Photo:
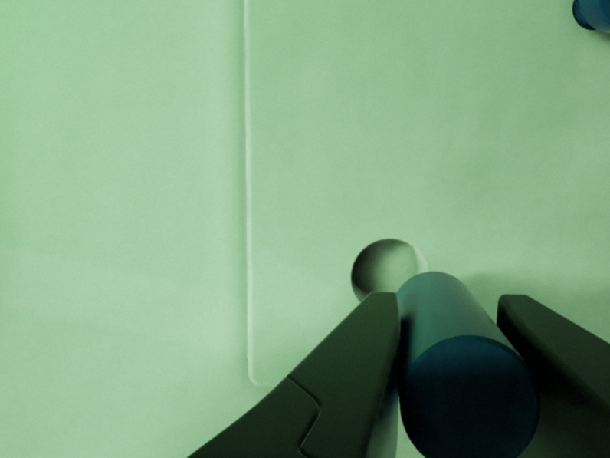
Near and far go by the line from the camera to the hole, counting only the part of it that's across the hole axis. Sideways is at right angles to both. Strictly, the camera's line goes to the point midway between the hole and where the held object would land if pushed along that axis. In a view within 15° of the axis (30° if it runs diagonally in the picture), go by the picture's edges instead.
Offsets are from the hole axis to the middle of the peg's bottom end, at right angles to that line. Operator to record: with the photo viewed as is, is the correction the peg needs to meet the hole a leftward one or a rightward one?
Leftward
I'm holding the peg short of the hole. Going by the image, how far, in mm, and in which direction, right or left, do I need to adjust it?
3.8 mm, left
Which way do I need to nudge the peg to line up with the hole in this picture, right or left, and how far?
Left, 3.8 mm
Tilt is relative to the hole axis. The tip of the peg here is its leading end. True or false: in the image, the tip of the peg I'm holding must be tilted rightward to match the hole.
False
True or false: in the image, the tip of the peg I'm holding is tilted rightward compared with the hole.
True
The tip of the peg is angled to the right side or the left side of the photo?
It is angled to the right side.
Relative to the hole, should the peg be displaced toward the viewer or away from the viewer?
Toward the viewer
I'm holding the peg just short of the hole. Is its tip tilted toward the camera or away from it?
Away from the camera.
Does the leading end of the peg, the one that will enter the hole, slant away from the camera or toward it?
away
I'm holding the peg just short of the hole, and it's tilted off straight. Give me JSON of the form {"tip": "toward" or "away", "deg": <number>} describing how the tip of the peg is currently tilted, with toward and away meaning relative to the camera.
{"tip": "away", "deg": 9}
